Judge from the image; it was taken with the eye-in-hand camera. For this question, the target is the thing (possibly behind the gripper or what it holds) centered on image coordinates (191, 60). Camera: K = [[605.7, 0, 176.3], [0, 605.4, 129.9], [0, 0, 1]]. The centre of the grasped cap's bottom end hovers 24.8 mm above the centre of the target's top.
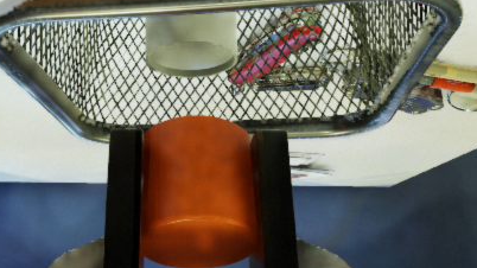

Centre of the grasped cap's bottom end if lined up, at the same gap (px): (192, 154)
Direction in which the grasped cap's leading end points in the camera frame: [-0.01, -0.82, 0.57]
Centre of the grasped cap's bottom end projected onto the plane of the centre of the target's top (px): (193, 52)
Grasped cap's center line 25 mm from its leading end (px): (197, 245)
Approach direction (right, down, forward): [-0.01, -0.96, 0.28]
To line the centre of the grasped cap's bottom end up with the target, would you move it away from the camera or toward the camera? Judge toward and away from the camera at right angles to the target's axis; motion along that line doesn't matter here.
Away
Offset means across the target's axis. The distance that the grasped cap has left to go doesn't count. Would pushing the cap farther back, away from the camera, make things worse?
No
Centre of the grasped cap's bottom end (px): (195, 148)
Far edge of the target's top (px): (191, 77)
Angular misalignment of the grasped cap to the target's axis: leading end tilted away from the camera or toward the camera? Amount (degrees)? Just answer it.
Away, 18 degrees
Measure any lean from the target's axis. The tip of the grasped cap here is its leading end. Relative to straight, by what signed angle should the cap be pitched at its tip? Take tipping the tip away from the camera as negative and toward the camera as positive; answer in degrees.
+18°
